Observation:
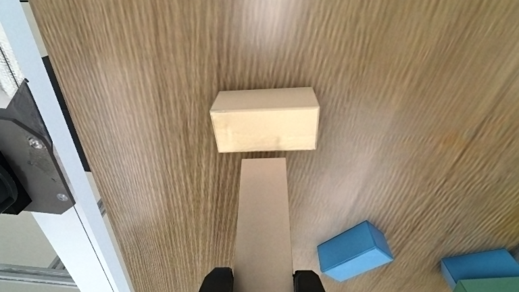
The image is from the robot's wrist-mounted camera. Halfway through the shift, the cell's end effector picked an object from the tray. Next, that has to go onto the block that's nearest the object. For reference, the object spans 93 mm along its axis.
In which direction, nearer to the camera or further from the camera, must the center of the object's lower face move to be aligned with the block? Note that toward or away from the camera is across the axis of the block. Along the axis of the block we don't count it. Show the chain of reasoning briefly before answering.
Leading end at (264,167), block at (265,131)
Gap along the axis ≈ 2.5 mm
Pushed straight on, it lands at (264,164)
Its miss has a component of 32.8 px further from the camera
Scale that way ≈ 1.29 px/mm
Offset = 32.8 / 1.29 = 25.4 mm
Final answer: nearer
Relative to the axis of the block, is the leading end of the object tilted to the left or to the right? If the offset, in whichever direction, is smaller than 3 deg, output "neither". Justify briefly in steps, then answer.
Leading end at (264,167)
50 mm back along its center line: (263,244)
If it were straight, that would be at (262,233)
The difference has a component of 2.0 px to the right
At about 2.01 px/mm, that's 2.0 / 2.01 = 1.0 mm
Its tail end leans asin(1.0 / 50) = 1° that way, so its leading end points to the left
Final answer: neither
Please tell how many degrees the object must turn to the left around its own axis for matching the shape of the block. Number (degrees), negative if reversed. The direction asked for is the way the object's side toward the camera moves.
-1
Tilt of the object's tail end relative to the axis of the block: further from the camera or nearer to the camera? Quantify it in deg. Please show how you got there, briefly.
If it were straight, the object would be seen about 40° from end-on
It's seen about 52° from end-on
Its tail end leans 52 - 40 = 12° further from the camera, so its leading end points nearer to the camera
Final answer: further, 12 deg
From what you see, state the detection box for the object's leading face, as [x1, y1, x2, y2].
[241, 157, 285, 176]
